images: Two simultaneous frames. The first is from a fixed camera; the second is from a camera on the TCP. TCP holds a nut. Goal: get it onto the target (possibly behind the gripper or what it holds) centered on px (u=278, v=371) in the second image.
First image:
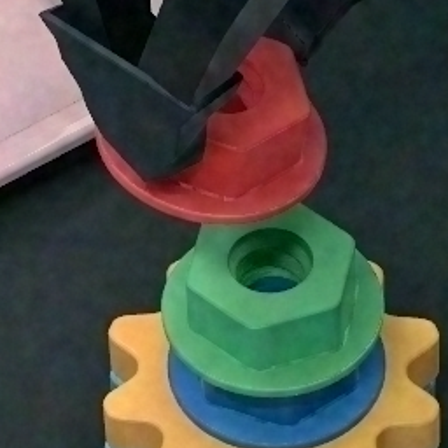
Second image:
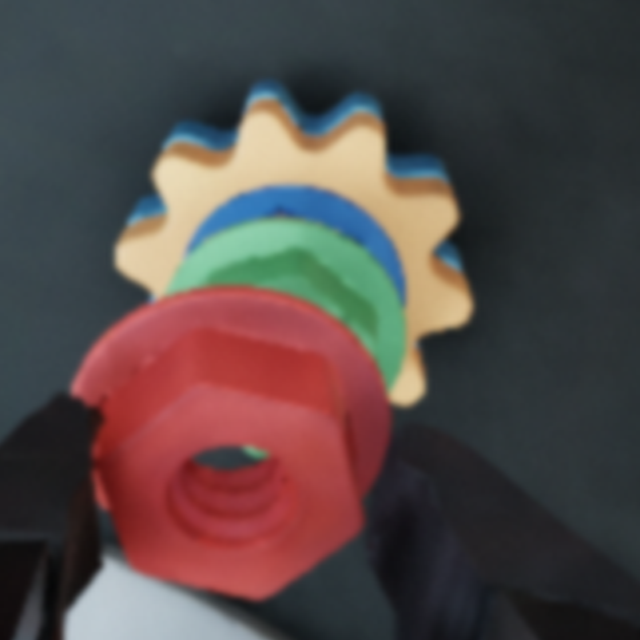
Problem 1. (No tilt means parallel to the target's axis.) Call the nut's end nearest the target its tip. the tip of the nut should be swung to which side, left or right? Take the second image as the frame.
right

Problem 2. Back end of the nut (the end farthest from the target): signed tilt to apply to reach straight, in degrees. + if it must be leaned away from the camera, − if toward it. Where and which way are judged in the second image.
-7°

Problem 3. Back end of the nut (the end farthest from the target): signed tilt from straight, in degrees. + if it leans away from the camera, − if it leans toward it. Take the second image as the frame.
7°

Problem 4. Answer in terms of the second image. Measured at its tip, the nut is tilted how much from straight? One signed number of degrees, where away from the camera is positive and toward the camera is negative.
-7°

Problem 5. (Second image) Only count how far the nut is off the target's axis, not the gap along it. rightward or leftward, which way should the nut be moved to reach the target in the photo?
rightward

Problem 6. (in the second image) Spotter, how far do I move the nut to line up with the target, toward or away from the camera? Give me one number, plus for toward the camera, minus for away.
-7 mm
